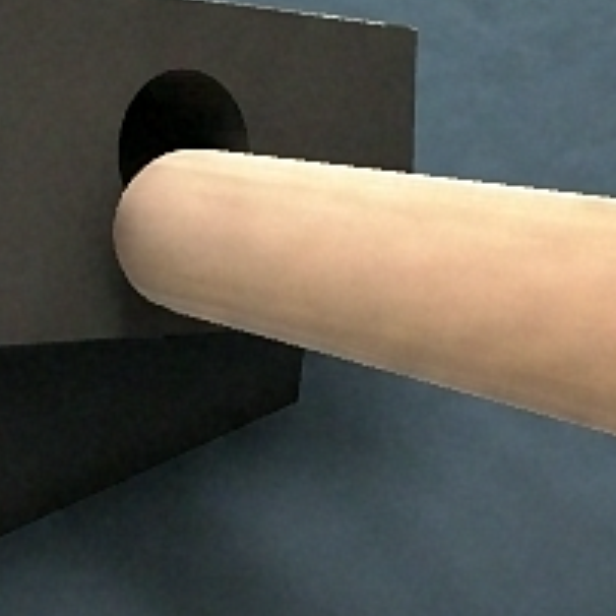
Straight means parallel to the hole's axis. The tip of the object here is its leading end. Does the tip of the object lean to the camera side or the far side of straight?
It leans to the far side, by 10°.
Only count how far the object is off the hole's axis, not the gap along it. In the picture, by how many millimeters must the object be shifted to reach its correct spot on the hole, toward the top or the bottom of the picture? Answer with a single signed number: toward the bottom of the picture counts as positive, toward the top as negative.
-6.9 mm
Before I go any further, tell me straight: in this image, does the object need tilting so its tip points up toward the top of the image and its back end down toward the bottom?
No
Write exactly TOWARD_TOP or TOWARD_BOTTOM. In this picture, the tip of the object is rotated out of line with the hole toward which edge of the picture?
TOWARD_TOP
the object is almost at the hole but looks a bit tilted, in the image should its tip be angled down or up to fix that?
its tip should be angled down.
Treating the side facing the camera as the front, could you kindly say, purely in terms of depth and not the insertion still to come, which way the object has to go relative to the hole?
Toward the back
